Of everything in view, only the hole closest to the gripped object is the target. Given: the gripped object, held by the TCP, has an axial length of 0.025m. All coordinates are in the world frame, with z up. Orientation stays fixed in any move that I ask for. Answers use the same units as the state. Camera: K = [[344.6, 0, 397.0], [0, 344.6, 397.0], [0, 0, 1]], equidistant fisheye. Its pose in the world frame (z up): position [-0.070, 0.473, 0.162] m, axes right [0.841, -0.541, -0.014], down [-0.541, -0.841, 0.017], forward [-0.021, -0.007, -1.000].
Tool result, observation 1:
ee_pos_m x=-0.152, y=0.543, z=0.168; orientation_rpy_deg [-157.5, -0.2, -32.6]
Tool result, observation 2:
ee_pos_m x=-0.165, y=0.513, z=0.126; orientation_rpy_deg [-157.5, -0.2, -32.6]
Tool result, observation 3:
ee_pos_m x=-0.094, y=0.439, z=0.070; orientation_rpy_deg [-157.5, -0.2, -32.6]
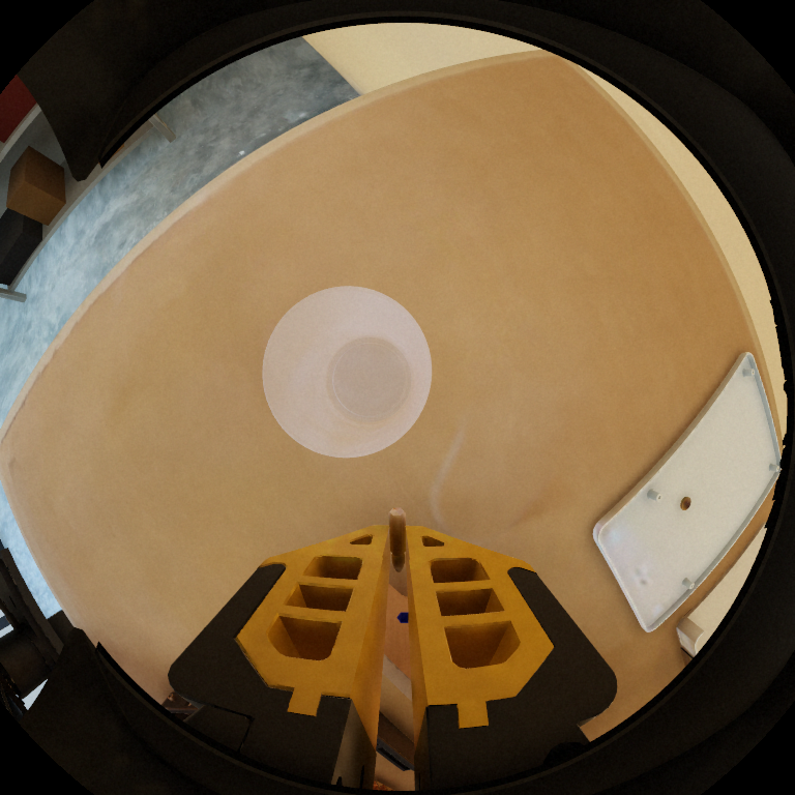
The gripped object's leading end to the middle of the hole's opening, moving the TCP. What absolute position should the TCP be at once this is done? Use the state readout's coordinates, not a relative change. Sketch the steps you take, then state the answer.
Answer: Now at x=-0.094, y=0.439, z=0.070
Move by x=-0.015, y=-0.027, z=-0.015
x: -0.094 - 0.015 = -0.109
y: 0.439 - 0.027 = 0.412
z: 0.070 - 0.015 = 0.055
Answer: x=-0.109, y=0.412, z=0.055
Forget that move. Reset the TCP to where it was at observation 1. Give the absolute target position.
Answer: x=-0.152, y=0.543, z=0.168
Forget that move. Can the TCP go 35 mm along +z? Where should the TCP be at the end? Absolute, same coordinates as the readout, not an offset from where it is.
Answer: x=-0.094, y=0.439, z=0.105
